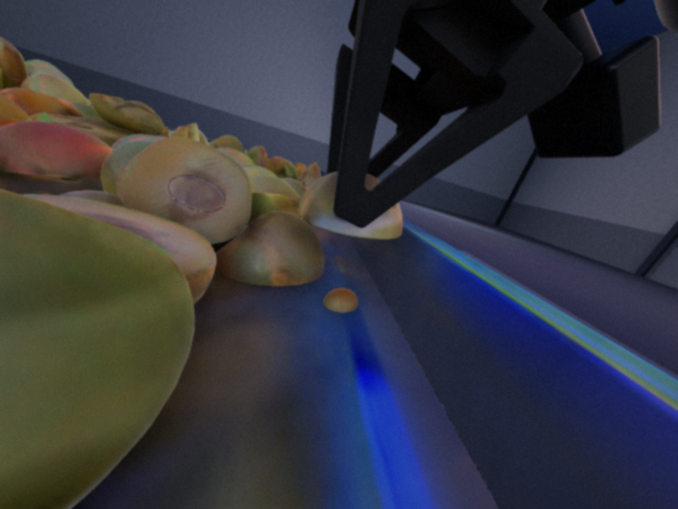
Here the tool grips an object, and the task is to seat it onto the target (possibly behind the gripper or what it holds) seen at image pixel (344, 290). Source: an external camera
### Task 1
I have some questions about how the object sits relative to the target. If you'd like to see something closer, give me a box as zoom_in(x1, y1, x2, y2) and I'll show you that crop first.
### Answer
zoom_in(290, 190, 440, 340)
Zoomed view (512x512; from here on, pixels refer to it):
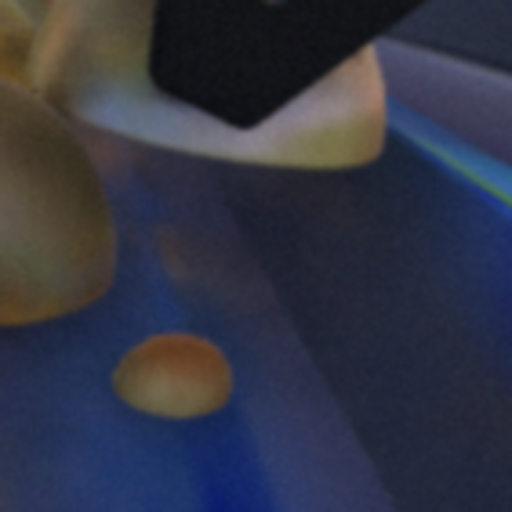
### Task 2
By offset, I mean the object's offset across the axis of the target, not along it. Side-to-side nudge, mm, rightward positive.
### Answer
9.0 mm
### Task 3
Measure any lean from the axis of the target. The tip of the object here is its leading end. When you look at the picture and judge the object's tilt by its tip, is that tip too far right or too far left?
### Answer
The tip is too far right.
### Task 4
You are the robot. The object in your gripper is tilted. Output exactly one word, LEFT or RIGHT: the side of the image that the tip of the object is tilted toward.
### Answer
RIGHT
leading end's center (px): [202, 108]
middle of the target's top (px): [186, 343]
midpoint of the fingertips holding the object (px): [169, 66]
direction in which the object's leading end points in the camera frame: [-0.19, 0.91, 0.36]
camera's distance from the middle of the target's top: 13.6 cm
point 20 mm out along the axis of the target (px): [219, 241]
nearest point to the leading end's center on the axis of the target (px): [256, 127]
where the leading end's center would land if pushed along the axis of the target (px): [138, 323]
